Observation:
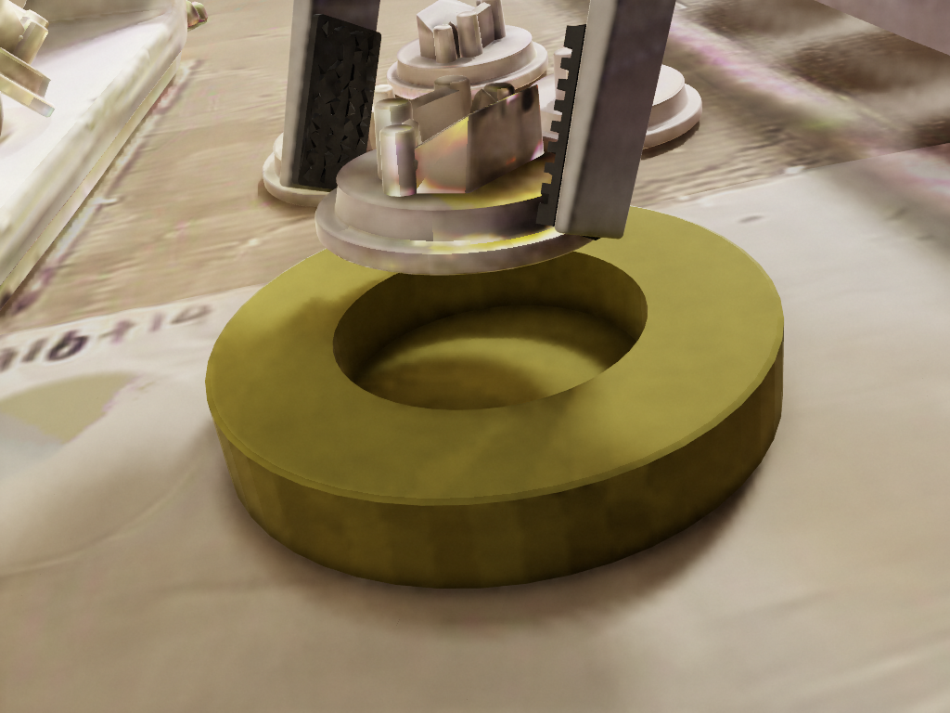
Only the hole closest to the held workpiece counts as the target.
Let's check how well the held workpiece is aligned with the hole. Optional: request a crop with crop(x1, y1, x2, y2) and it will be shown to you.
crop(200, 0, 780, 580)
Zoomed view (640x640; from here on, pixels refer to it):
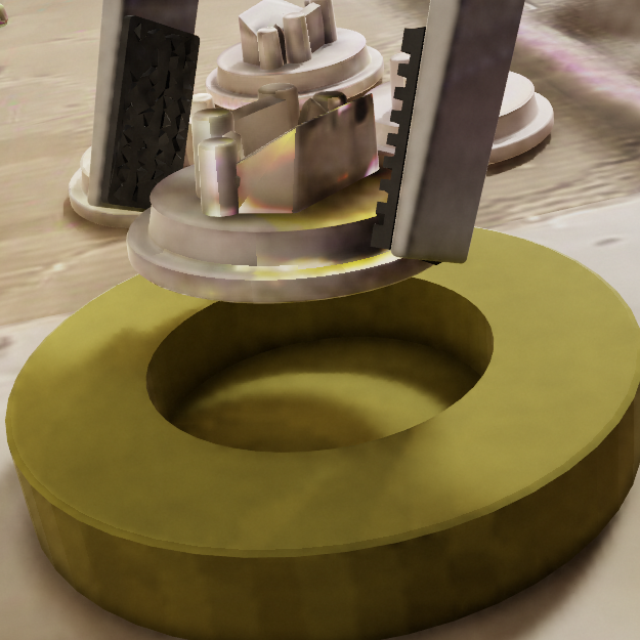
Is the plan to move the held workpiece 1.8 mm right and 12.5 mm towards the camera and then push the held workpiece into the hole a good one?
Not yet. Tilt the held workpiece's back end 4.0° left and 4.9° towards the camera, pivoting on its lower end. Then make that move, and slide it straight in.
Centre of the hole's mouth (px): (318, 351)
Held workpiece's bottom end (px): (293, 241)
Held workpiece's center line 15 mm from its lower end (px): (287, 170)
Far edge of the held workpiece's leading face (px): (285, 191)
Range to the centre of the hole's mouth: 25.8 cm
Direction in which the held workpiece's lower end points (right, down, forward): [0.07, 0.89, 0.45]
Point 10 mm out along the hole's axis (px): (311, 309)
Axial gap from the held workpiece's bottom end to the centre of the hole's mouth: 19.6 mm
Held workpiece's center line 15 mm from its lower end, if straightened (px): (283, 172)
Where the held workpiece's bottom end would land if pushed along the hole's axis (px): (305, 324)
